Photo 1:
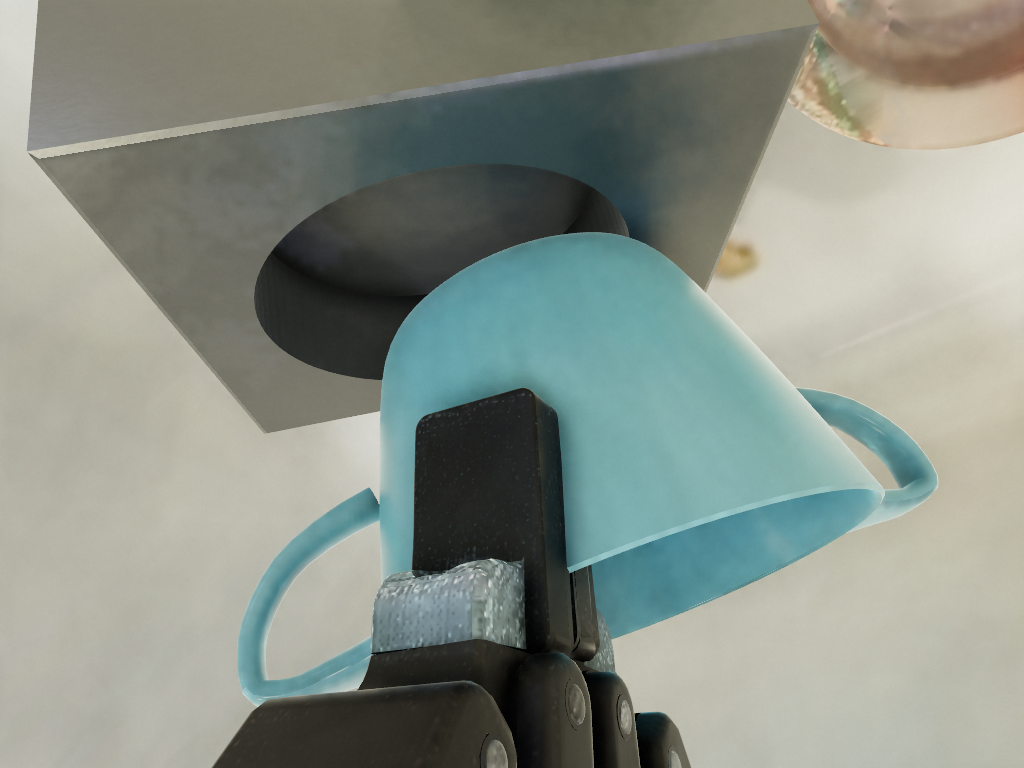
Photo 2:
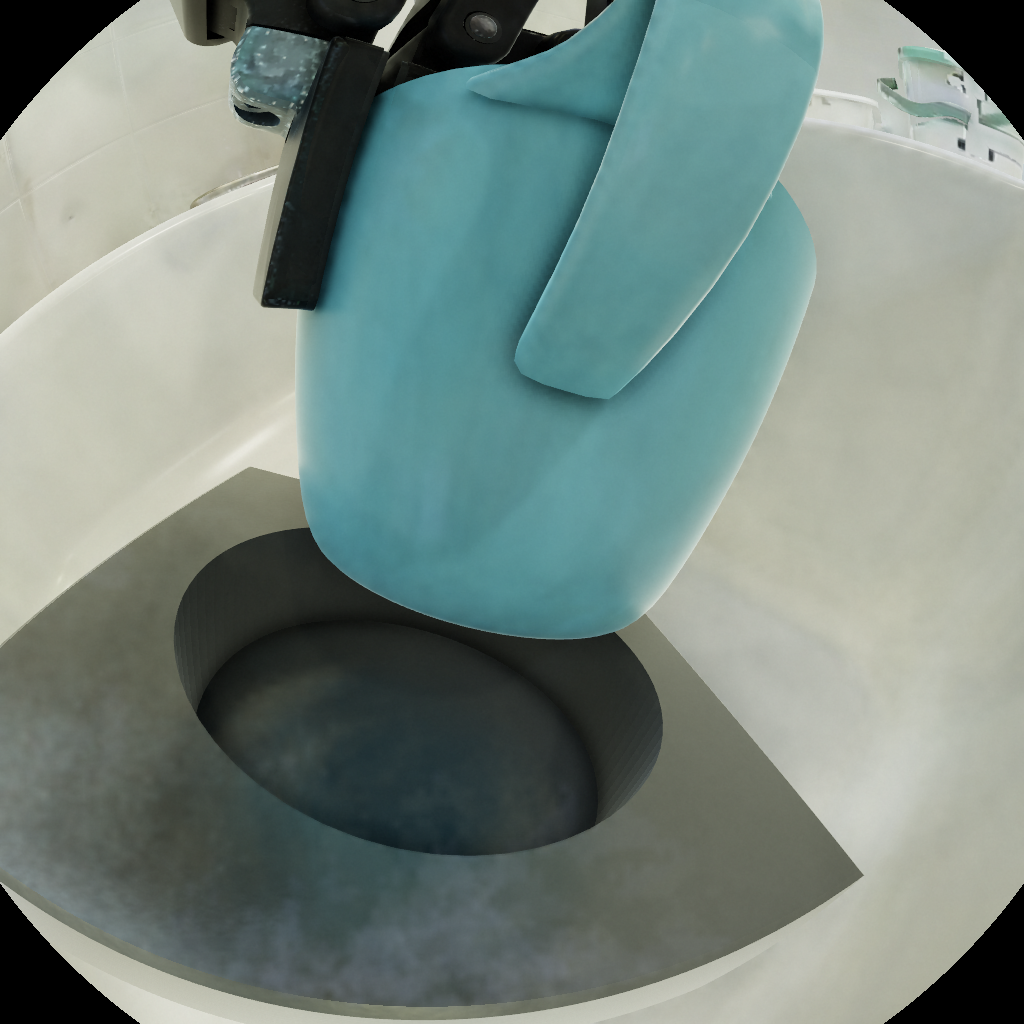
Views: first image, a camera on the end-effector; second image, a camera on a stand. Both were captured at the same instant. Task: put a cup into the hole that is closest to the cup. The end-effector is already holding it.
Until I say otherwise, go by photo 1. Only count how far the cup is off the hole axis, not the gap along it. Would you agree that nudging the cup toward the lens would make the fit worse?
No

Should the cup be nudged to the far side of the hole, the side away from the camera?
No

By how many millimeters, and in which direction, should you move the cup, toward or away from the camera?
9 mm toward the camera

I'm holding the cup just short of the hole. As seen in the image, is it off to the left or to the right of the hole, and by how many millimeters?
To the right, 16 mm

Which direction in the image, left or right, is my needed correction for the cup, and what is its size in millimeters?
Left, 16 mm

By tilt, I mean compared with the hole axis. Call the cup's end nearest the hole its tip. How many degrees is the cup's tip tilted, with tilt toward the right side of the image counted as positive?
-7°
